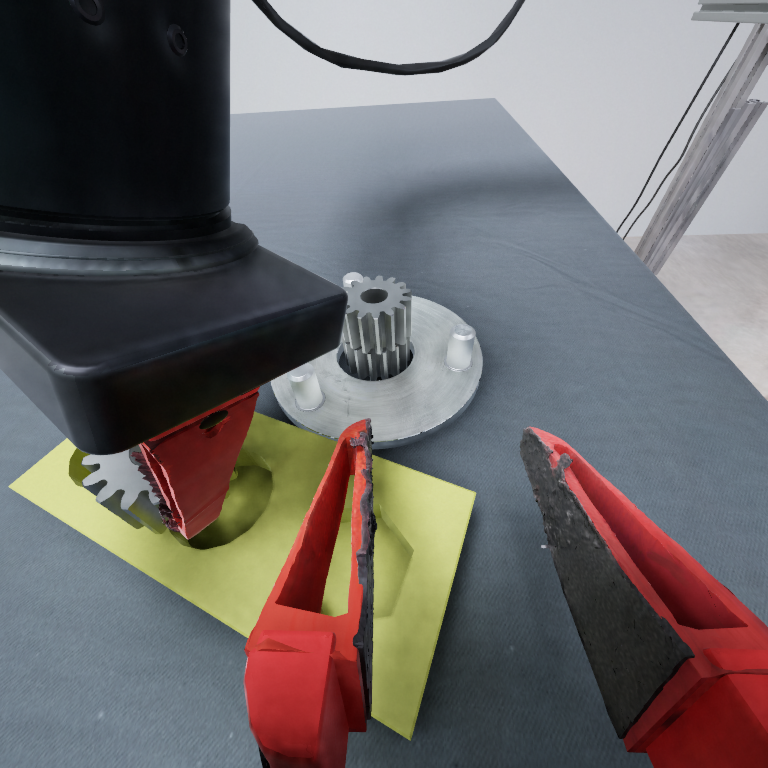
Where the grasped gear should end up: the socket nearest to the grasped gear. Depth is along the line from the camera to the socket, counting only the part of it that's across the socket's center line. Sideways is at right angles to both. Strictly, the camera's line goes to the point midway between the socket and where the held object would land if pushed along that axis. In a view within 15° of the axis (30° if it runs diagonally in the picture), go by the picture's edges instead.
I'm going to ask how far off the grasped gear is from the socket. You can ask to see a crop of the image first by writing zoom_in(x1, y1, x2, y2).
zoom_in(50, 350, 330, 630)
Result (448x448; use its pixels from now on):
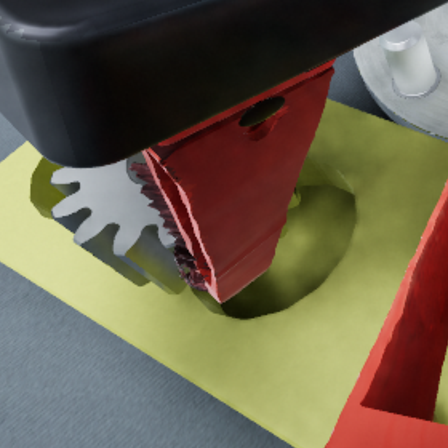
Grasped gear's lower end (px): (211, 205)
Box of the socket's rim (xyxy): [187, 159, 355, 319]
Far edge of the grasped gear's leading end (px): (162, 157)
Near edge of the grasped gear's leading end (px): (265, 259)
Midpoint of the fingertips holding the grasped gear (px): (182, 200)
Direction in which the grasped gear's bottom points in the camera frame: [-0.10, 0.65, 0.76]
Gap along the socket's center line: 11 mm
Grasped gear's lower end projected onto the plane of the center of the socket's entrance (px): (232, 224)
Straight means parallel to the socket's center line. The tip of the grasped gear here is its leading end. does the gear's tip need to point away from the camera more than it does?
no
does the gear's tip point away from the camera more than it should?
yes
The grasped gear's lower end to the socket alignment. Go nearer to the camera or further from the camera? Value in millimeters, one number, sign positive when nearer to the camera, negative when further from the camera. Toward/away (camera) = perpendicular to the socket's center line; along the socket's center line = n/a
11
